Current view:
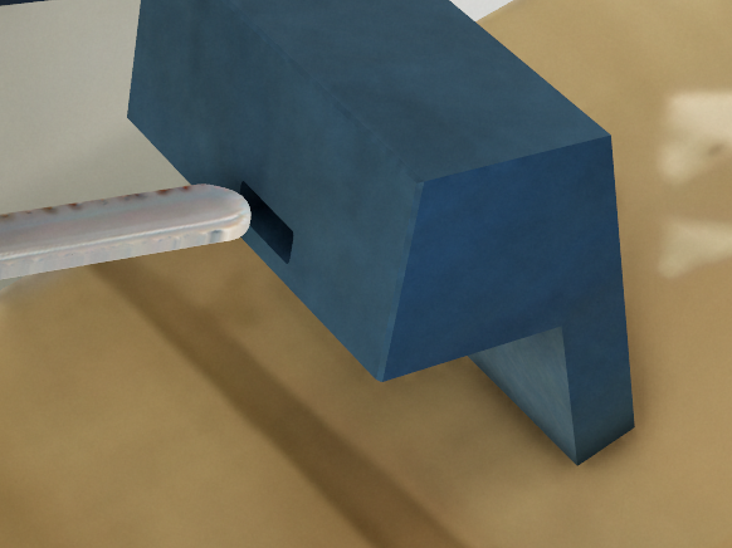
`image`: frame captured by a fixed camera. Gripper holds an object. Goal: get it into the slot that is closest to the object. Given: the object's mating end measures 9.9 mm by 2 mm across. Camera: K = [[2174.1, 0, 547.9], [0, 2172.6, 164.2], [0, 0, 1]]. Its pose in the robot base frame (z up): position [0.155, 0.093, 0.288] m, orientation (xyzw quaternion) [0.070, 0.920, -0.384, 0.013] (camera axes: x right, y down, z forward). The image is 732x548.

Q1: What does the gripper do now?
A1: Tilt the object's back end 4.3° toward the bottom of the picture and 6.0° toward the viewer, pivoting on its leading end. Roll it 7.7° anticlockwise, as seen from its back end. Shift the object 2.3 mm toward the bottom of the picture and 2.9 mm toward the viewer. Then guide it straight in.

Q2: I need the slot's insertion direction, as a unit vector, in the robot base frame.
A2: [-0.81, -0.47, -0.35]

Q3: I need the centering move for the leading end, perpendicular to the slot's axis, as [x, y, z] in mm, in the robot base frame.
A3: [-1.9, 3.2, 0.1]

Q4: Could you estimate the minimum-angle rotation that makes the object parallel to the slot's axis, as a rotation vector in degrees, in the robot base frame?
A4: [-2, -2, 7]

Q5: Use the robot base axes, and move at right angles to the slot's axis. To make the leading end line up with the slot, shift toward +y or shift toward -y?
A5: +y

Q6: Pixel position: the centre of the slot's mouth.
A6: [265, 222]

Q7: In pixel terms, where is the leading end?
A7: [248, 208]

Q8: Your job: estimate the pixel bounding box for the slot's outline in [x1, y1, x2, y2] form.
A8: [236, 178, 294, 266]

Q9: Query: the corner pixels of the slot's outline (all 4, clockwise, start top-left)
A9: [241, 178], [294, 232], [288, 266], [236, 211]

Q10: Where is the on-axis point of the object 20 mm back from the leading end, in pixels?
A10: [106, 231]

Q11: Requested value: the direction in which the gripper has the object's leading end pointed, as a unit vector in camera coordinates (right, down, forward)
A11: [0.84, -0.14, 0.52]

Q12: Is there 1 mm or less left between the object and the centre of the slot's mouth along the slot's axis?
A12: yes

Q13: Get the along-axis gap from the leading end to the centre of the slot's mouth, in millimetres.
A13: 0.3 mm

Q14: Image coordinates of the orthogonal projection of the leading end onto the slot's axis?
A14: [262, 222]

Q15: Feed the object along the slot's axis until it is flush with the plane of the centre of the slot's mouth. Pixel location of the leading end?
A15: [250, 207]
